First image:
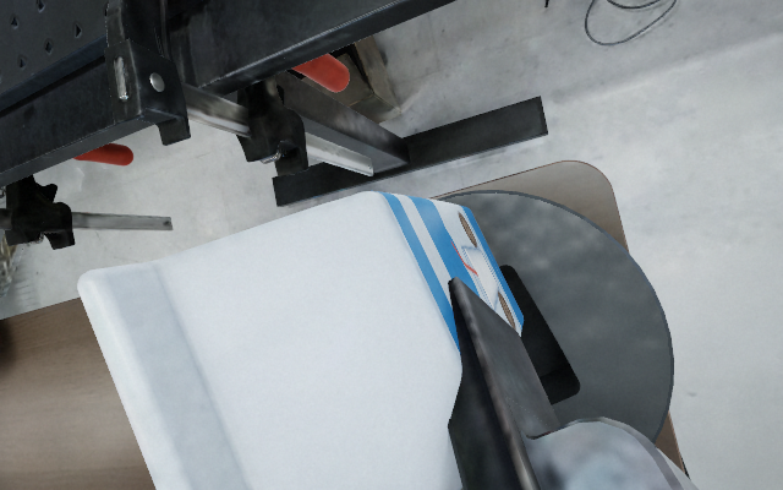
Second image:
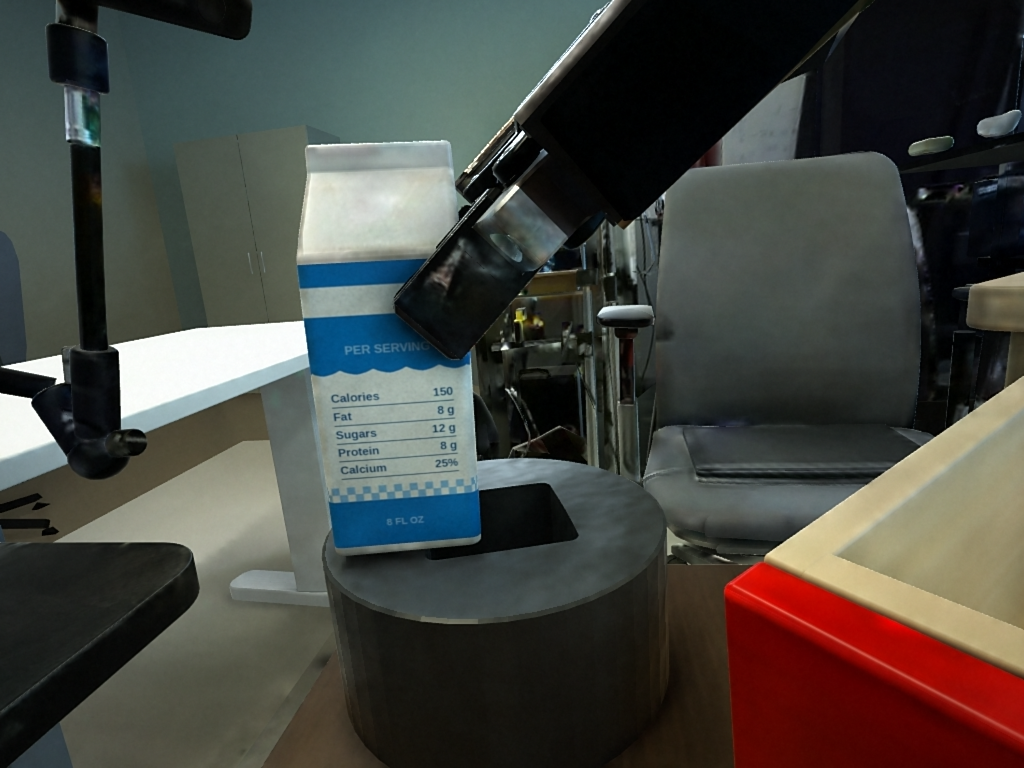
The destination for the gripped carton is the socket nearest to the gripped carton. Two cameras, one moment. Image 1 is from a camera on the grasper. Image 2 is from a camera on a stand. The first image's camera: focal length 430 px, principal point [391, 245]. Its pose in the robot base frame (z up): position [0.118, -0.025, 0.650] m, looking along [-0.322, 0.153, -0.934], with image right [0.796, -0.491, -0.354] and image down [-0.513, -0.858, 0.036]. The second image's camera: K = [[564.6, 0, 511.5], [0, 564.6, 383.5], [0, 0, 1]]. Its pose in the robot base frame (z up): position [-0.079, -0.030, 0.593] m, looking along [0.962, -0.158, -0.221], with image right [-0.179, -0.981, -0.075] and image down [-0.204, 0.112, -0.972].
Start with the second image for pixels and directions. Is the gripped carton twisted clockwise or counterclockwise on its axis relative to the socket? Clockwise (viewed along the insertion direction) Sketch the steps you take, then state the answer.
Across its leading end, its midline runs from [348, 526] to [479, 514]
Matched to the socket, that would run from [347, 528] to [479, 512]
So it's rolled about 4° clockwise
Answer: Clockwise
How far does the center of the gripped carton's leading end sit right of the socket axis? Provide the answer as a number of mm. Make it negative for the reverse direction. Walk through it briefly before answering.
Leading end at [414, 520], socket at [494, 516]
Gap along the axis ≈ 2.8 mm
Pushed straight in, it lands at [415, 528]
Its miss has a component of 80.3 px left
Scale that way ≈ 3.31 px/mm
Offset = 80.3 / 3.31 = 24.3 mm
Answer: -24.3
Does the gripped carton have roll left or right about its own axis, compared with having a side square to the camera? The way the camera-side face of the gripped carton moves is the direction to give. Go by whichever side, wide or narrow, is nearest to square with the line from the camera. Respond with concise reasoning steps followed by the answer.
Across its leading end, its midline runs from [348, 526] to [479, 514]
Square to the camera, that would run from [346, 529] to [478, 511]
So it's rolled about 7° left
Answer: Left
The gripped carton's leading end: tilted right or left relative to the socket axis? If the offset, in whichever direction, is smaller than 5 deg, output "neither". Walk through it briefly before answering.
Leading end at [414, 520]
50 mm back along its center line: [398, 355]
If it were straight, that would be at [394, 356]
The difference has a component of 4.2 px right
At about 3.63 px/mm, that's 4.2 / 3.63 = 1.2 mm
Its back end leans asin(1.2 / 50) = 1° that way, so its leading end points left
Answer: neither
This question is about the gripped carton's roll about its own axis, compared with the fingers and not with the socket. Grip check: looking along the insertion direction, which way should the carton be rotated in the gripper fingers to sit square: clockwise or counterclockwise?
Counterclockwise
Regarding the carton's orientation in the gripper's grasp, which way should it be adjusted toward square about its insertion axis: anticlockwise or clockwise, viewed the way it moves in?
Anticlockwise
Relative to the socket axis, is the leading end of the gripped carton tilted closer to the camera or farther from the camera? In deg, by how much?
0 deg
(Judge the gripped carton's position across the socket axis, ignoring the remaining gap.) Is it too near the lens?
Yes
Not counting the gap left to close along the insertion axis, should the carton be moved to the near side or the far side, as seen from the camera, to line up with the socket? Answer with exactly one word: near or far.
far
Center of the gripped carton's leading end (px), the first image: [441, 287]
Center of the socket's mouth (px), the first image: [484, 353]
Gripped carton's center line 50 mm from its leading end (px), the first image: [385, 323]
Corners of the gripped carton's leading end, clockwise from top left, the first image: [366, 257], [469, 204], [527, 321], [416, 365]
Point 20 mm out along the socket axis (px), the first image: [472, 374]
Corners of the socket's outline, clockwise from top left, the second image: [423, 497], [549, 481], [582, 539], [423, 562]
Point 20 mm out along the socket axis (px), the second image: [489, 454]
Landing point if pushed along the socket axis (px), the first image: [443, 286]
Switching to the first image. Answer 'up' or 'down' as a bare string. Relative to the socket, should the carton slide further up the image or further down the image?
down
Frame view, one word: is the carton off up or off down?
up
